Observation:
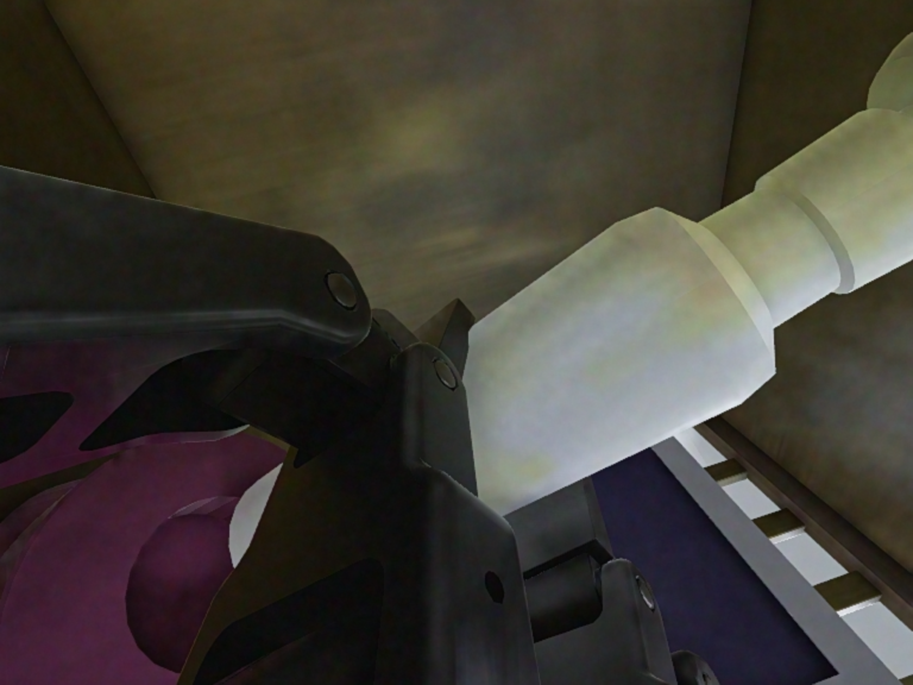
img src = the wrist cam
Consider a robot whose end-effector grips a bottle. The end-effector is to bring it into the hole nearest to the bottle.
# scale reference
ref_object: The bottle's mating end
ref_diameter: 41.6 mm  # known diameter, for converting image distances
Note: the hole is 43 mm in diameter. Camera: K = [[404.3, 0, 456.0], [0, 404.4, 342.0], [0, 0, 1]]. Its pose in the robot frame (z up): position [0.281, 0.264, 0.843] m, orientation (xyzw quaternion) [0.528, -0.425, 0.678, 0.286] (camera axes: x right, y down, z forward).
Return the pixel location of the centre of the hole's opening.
(221, 575)
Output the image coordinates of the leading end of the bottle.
(295, 534)
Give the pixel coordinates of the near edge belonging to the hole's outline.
(125, 615)
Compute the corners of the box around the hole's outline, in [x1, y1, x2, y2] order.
[125, 496, 291, 674]
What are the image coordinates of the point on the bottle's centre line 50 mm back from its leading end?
(410, 468)
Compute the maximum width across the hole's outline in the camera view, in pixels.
190 px
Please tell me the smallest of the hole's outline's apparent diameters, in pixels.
153 px
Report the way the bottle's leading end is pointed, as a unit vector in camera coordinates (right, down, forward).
[-0.76, 0.53, 0.38]
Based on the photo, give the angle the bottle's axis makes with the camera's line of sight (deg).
37°
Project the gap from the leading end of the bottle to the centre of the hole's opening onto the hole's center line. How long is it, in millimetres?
6.3 mm
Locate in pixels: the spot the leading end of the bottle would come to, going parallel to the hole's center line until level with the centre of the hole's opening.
(283, 539)
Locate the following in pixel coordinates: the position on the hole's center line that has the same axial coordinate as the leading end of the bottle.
(233, 570)
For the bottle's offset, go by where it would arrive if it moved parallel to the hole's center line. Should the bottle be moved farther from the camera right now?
No
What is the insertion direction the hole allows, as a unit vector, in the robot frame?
[0.04, -0.55, -0.83]
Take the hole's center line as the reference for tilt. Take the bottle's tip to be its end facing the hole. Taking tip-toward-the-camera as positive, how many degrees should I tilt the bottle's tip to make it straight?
-2 degrees
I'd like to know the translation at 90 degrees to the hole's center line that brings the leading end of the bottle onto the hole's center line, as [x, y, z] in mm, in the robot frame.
[-6.6, 15.8, -10.9]
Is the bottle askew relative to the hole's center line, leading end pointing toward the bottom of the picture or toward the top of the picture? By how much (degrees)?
Down, 5°
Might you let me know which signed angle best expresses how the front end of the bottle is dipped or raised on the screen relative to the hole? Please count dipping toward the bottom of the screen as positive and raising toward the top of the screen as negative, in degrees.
+5°
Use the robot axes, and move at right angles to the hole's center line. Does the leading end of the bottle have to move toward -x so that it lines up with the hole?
Yes
